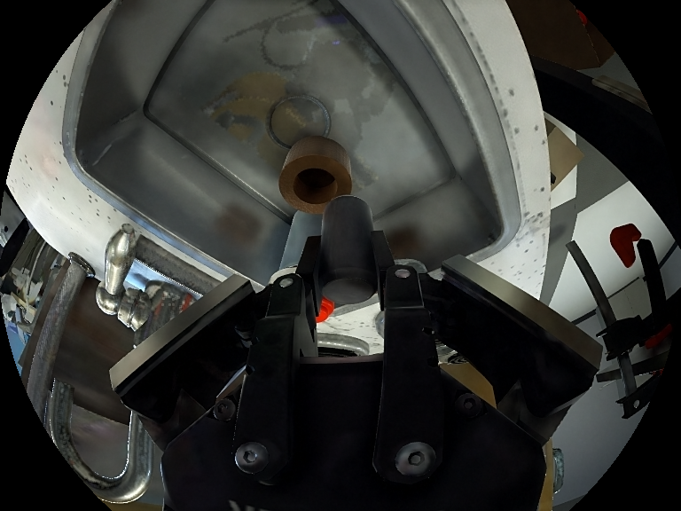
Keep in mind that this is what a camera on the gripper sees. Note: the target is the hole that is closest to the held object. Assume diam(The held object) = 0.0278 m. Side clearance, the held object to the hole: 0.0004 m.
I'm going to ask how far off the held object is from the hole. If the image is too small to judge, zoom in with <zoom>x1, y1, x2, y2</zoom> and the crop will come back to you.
<zoom>250, 130, 450, 330</zoom>
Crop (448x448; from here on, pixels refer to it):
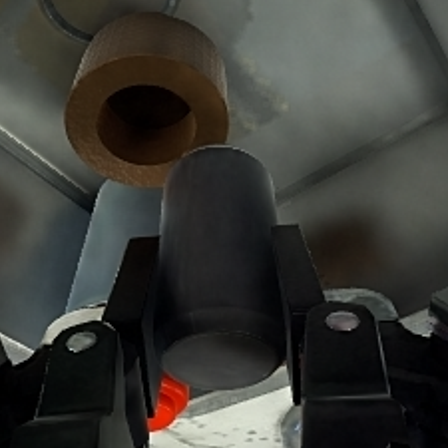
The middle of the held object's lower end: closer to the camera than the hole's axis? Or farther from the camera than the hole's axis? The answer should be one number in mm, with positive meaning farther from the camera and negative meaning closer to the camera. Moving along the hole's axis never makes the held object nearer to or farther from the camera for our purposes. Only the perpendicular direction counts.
2
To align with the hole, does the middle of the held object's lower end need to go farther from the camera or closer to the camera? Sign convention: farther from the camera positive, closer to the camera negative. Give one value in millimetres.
-2
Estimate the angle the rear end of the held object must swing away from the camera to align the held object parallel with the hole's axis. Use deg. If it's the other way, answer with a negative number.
1
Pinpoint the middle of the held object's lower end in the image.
[218, 181]
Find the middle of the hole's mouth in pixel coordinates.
[145, 127]
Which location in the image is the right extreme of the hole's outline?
[196, 129]
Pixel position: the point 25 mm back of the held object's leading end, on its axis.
[219, 251]
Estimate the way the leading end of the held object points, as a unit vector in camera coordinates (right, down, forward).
[0.01, -0.77, 0.64]
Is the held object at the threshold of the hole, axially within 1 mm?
no
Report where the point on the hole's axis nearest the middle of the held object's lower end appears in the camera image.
[140, 172]
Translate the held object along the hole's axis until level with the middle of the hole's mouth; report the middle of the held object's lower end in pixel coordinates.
[216, 135]
